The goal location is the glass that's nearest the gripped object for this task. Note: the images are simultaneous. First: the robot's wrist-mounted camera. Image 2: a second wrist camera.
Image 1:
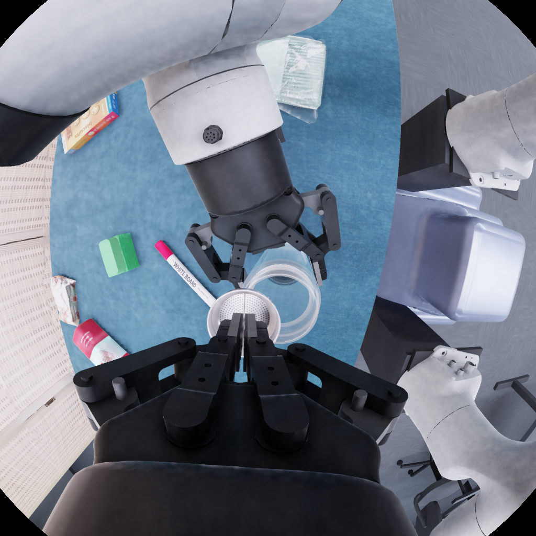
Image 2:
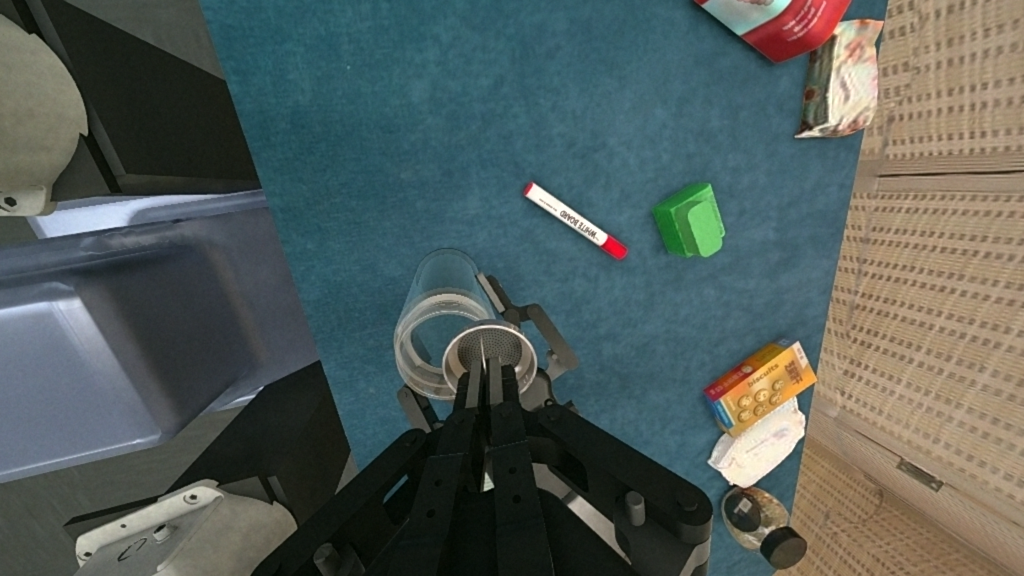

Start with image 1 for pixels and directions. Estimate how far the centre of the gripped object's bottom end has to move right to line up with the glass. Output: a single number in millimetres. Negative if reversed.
23.9
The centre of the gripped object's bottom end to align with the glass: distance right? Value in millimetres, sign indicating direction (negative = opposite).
23.9
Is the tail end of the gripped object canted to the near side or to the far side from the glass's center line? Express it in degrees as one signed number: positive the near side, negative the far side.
6
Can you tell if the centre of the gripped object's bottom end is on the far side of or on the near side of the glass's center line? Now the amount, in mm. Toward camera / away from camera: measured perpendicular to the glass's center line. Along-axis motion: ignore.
far side, 7.8 mm
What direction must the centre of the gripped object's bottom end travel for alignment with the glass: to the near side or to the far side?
near side
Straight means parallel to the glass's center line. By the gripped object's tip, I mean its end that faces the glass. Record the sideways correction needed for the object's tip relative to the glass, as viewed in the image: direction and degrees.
Right, 7°
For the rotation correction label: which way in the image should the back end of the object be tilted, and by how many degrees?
Left, 7°
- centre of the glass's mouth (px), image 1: (279, 310)
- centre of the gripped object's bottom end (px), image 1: (244, 317)
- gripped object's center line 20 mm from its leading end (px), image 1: (243, 328)
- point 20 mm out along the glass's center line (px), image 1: (277, 321)
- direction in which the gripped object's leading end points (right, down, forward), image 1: [-0.05, -0.16, 0.99]
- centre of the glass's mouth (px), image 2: (448, 356)
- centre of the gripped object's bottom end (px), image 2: (490, 351)
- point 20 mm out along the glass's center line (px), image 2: (448, 374)
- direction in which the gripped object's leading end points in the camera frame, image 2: [-0.07, -0.38, 0.92]
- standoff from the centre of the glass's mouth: 12.9 mm
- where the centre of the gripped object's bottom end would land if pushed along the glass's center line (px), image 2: (487, 342)
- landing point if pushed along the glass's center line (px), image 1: (247, 311)
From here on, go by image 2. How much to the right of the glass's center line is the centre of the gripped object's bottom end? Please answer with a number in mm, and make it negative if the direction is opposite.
24.5
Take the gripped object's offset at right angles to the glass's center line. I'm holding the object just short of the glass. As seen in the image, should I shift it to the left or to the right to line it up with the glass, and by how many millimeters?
To the left, 24.5 mm
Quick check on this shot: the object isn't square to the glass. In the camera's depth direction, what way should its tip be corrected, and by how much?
Away from the camera, 6°
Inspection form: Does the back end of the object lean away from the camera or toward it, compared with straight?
The back end leans 6° away from the camera.
